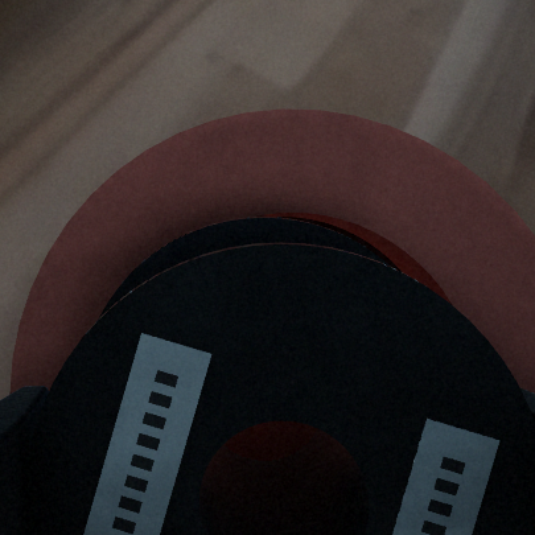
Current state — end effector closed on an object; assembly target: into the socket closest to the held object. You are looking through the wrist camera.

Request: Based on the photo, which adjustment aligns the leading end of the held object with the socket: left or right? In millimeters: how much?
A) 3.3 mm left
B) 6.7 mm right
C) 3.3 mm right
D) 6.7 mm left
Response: B
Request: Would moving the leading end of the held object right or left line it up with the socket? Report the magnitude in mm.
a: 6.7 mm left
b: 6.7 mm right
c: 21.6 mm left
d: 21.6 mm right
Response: b
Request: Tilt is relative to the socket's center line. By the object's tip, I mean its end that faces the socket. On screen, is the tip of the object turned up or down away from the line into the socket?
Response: up
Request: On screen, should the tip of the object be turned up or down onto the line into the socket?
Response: down
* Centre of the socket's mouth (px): (295, 394)
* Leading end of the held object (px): (263, 401)
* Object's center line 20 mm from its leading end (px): (272, 449)
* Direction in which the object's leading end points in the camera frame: [0.04, -0.01, 1.00]
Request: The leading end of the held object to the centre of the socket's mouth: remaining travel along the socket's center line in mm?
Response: Hard to tell when looking along the axis: about 1 to 16 mm. A side view would settle it.
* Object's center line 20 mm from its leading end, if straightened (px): (271, 431)
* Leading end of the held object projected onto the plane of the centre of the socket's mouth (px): (262, 395)
